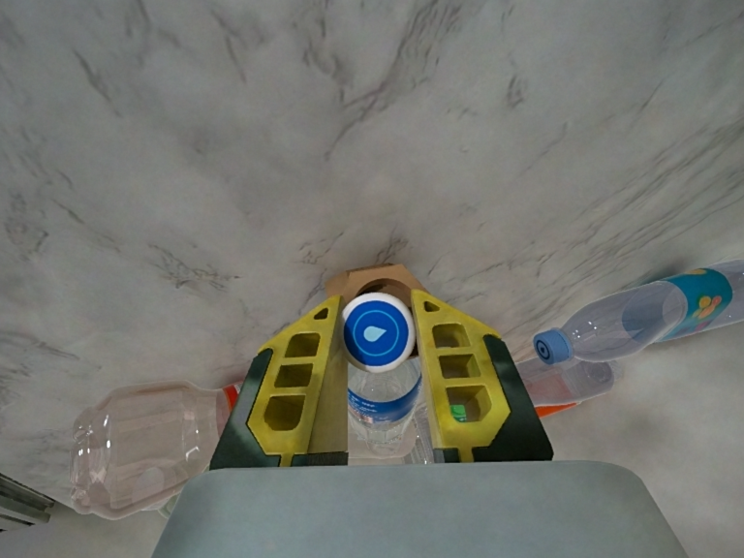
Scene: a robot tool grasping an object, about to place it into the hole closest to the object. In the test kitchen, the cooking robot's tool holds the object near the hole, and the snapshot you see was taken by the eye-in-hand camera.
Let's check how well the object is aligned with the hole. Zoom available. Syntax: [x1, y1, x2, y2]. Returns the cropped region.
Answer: [260, 240, 490, 470]
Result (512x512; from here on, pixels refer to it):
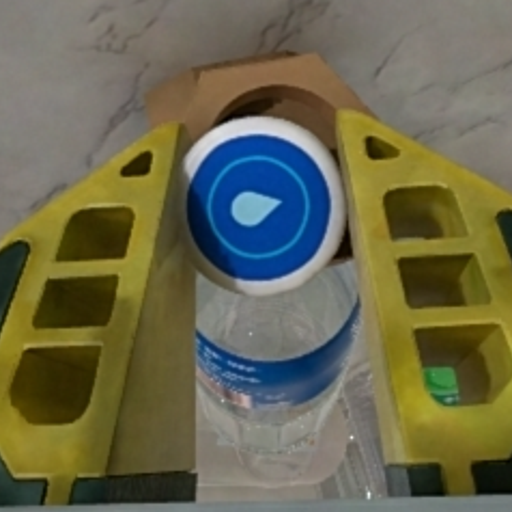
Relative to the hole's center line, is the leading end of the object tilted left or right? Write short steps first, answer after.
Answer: Leading end at (262, 198)
10 mm back along its center line: (259, 203)
If it were straight, that would be at (268, 189)
The difference has a component of 8.3 px left
At about 5.65 px/mm, that's 8.3 / 5.65 = 1.5 mm
Its back end leans asin(1.5 / 10) = 9° that way, so its leading end points right
Answer: right
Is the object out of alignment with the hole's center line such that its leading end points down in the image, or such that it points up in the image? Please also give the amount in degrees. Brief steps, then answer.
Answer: Leading end at (262, 198)
10 mm back along its center line: (259, 203)
If it were straight, that would be at (268, 189)
The difference has a component of 14.5 px down in the image
At about 5.68 px/mm, that's 14.5 / 5.68 = 2.6 mm
Its back end leans asin(2.6 / 10) = 15° that way, so its leading end points up in the image
Answer: 15° up
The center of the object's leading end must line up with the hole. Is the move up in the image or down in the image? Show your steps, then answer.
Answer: Leading end at (262, 198), hole at (281, 158)
Gap along the axis ≈ 10.3 mm
Pushed straight in, it lands at (257, 207)
Its miss has a component of 49.6 px down in the image
Scale that way ≈ 4.81 px/mm
Offset = 49.6 / 4.81 = 10.3 mm
Answer: up
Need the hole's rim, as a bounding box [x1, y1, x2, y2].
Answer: [204, 85, 358, 237]
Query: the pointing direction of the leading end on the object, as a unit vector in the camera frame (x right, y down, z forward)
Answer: [0.07, 0.07, 0.99]
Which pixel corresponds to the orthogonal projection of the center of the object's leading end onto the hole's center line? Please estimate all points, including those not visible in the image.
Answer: (287, 146)
